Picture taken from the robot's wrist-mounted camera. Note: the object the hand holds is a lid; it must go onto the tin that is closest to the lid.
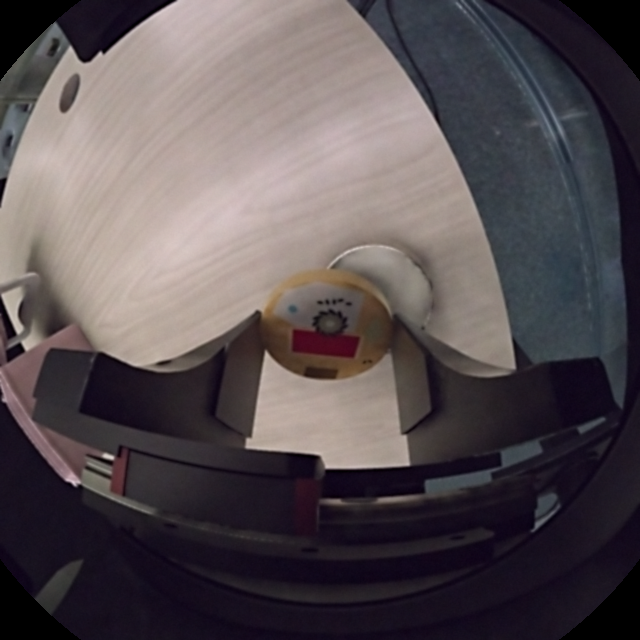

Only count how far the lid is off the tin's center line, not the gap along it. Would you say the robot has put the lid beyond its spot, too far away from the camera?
Yes
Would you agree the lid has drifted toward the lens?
No
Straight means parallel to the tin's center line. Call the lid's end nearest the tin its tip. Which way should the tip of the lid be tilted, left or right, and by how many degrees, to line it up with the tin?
Right, 11 degrees
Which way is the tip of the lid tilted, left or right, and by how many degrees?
Left, 11 degrees
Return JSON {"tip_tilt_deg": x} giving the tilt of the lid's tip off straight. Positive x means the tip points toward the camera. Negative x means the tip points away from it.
{"tip_tilt_deg": 12}
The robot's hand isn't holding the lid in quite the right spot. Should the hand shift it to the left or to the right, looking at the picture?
It should shift it to the right.
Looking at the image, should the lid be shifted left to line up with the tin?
No
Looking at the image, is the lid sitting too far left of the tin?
Yes
